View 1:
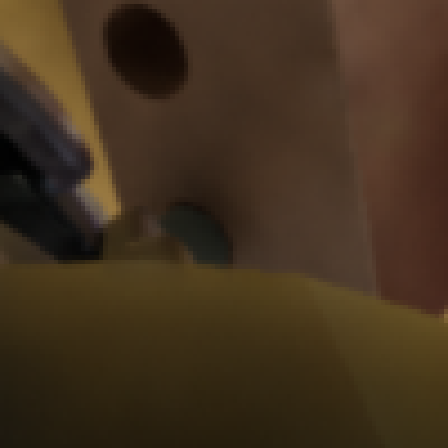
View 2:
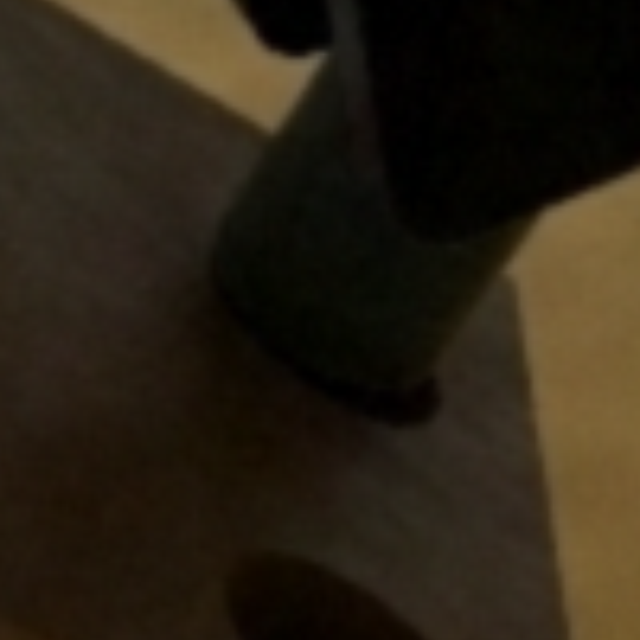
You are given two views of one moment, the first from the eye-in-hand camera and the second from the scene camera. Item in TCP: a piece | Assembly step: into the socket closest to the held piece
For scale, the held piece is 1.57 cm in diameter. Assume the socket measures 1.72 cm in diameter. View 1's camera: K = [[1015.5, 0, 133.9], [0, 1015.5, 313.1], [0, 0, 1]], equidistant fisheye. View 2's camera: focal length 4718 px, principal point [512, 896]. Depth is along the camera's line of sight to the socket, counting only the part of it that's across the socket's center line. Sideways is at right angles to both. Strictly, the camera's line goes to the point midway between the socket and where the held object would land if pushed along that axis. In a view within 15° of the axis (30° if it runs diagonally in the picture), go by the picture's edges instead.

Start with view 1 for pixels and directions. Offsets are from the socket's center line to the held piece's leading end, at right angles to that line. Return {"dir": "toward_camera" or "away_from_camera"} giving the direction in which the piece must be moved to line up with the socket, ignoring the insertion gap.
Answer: {"dir": "away_from_camera"}
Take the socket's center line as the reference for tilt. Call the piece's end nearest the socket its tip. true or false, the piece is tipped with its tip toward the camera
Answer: false
